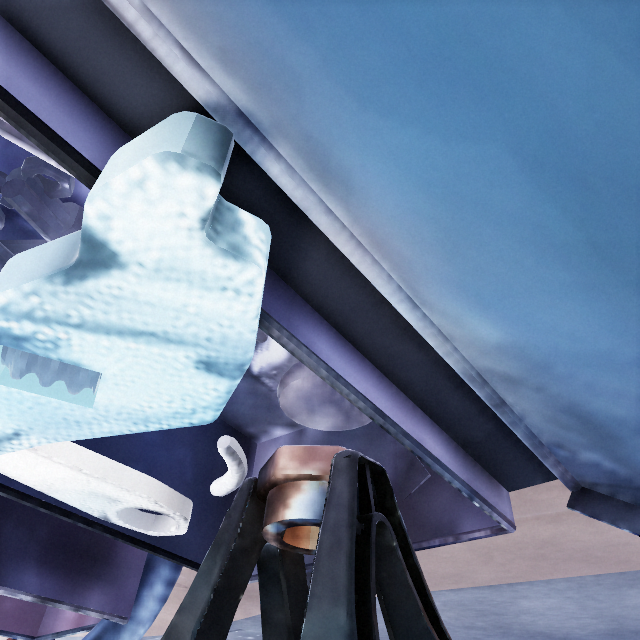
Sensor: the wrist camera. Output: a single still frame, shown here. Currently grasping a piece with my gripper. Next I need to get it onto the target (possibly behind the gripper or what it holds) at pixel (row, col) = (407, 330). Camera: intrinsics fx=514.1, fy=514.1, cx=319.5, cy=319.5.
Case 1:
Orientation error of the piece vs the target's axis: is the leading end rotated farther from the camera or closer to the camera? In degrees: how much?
0°

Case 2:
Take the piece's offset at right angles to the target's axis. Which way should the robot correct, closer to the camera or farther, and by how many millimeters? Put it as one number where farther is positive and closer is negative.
+13.2 mm

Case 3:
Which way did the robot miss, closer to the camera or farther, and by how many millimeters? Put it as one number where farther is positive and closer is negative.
-13.2 mm

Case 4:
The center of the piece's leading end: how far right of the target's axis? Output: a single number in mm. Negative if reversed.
-2.2

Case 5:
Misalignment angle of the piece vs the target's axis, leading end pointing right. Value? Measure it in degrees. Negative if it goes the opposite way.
+1
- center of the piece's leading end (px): [317, 469]
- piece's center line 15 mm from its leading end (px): [312, 533]
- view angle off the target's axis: 57°
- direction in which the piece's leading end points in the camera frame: [0.07, -0.74, 0.67]
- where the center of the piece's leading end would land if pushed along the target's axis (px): [323, 380]
